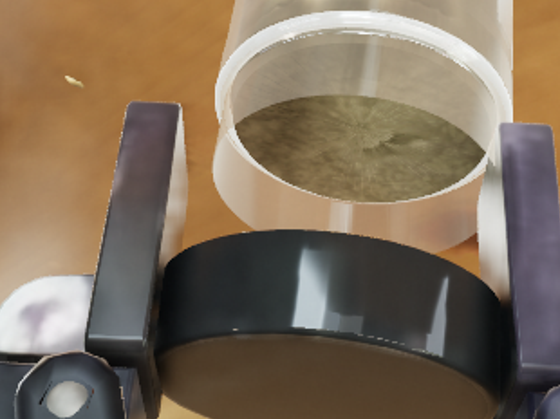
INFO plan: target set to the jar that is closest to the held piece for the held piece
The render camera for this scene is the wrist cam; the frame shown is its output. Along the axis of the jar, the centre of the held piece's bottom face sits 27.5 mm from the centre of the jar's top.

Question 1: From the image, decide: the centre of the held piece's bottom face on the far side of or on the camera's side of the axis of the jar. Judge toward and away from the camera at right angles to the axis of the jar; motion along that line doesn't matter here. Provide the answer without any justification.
Far side

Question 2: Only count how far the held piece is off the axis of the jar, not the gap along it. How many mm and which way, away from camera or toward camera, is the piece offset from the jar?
2.0 mm away from the camera.

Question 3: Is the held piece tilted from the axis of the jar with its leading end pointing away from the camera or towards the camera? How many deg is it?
Towards, 7°

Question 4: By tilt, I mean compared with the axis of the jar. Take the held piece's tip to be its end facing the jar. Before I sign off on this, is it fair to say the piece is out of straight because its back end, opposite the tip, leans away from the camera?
Yes

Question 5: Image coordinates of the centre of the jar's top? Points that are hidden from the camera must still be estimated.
[360, 129]

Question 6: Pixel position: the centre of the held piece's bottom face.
[329, 303]

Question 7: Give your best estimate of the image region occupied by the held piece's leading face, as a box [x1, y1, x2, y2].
[160, 227, 503, 362]

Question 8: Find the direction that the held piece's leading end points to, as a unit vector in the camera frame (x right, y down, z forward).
[0.11, -0.85, 0.51]

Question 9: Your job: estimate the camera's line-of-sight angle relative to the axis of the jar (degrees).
52°

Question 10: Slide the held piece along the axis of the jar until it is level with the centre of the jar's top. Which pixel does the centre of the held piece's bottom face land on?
[348, 137]
